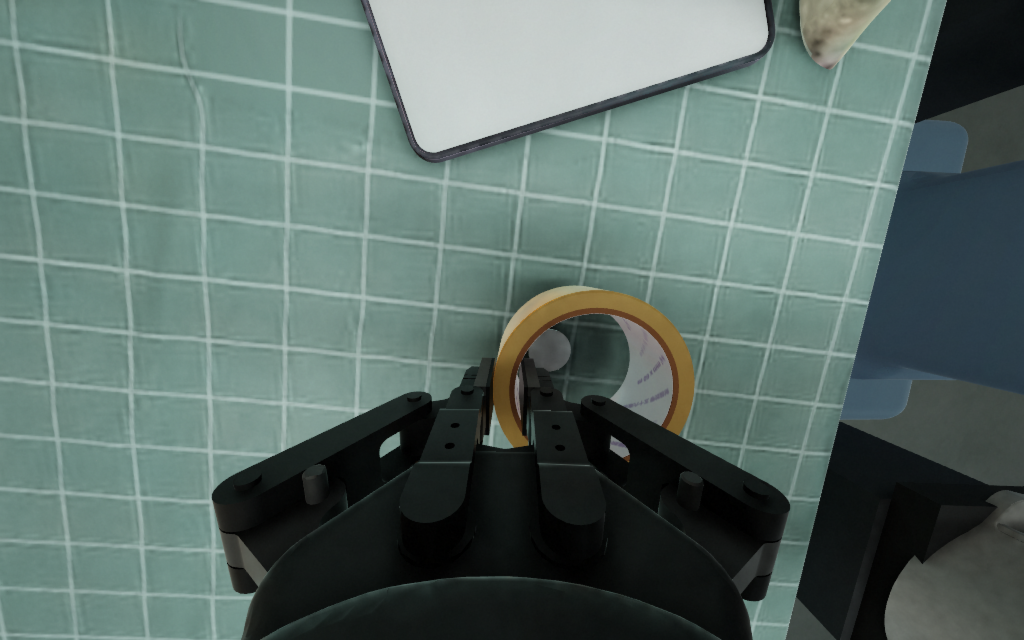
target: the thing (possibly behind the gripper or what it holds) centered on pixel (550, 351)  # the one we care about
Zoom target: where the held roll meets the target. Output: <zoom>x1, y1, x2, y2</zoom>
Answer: <zoom>490, 190, 740, 440</zoom>
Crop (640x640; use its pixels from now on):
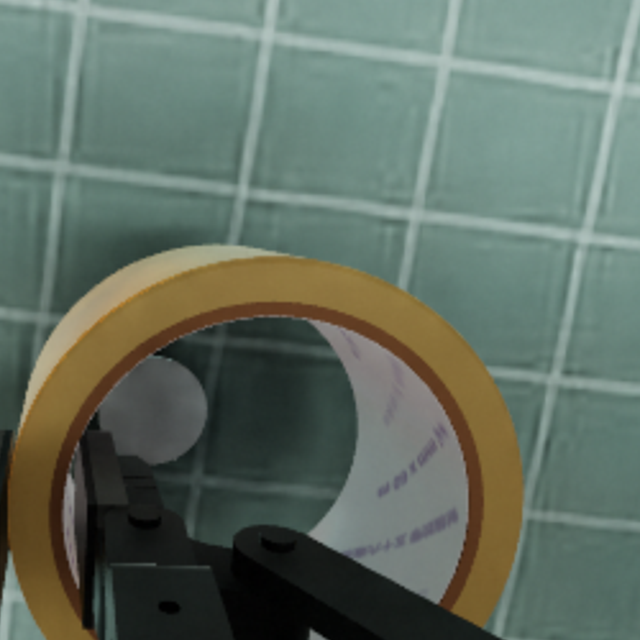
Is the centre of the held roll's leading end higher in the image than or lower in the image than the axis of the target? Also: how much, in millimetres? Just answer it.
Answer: lower, 3.6 mm
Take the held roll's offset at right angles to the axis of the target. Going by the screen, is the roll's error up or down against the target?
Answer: The error is down on the screen.
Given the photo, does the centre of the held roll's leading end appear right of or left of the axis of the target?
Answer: right
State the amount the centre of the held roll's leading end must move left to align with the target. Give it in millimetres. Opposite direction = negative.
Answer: 12.9
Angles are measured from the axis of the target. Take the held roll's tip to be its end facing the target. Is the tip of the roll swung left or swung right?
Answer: It's swung right.
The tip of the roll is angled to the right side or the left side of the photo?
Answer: It is angled to the right side.
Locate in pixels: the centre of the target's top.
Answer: (154, 413)
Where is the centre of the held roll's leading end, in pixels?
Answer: (210, 433)
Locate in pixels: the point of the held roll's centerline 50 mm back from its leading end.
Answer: (259, 508)
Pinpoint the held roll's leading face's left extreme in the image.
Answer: (22, 432)
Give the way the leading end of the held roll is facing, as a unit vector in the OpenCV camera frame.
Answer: [0.01, -0.15, 0.99]
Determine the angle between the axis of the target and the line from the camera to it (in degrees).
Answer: 18°
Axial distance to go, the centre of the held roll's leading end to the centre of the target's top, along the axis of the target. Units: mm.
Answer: 6.8 mm
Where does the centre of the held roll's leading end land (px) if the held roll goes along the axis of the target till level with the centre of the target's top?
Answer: (203, 426)
